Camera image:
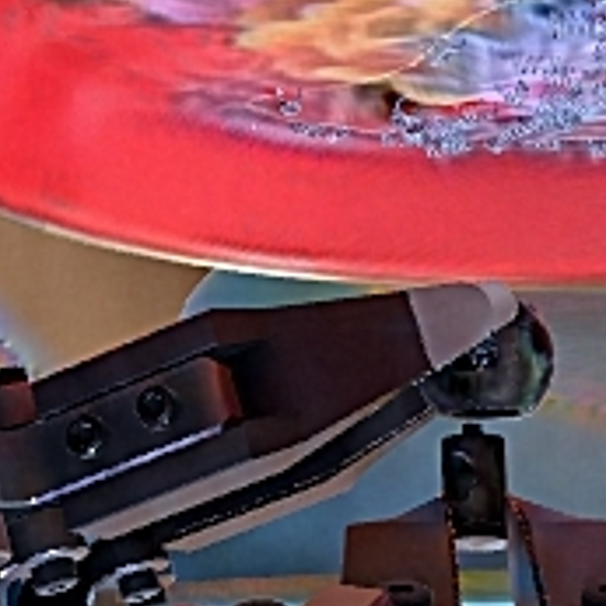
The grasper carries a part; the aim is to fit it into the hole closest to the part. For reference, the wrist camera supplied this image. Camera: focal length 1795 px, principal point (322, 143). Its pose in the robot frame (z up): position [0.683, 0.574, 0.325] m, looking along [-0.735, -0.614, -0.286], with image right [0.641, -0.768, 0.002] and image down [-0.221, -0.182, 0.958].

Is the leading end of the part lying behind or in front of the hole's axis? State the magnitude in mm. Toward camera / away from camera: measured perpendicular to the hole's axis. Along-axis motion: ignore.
Can't tell exactly from this view: somewhere between 3 mm in front and 11 mm behind. I'd look again from closer, or from another side.
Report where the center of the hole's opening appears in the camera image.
(485, 413)
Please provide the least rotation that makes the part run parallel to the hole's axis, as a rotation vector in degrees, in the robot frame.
[4, -5, 0]
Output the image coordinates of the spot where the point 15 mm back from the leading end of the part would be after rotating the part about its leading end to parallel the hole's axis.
(475, 543)
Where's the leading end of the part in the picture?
(472, 424)
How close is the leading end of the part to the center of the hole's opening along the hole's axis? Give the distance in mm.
1 mm
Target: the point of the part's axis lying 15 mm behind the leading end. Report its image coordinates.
(476, 541)
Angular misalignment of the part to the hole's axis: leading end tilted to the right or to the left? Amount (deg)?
Left, 1 degree
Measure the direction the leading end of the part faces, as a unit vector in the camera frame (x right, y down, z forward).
[0.00, -0.92, 0.40]
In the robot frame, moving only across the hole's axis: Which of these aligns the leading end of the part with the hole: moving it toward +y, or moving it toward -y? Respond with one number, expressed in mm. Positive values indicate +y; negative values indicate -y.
0
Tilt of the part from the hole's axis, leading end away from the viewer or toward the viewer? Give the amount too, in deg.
Away, 7 degrees
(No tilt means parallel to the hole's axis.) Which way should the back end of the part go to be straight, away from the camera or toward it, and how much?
Away from the camera, 7 degrees.
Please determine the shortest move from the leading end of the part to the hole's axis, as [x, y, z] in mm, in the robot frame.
[2.9, 0.4, 0.0]
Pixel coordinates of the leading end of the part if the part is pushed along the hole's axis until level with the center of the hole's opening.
(472, 416)
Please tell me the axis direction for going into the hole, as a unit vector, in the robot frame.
[0.00, 0.00, -1.00]
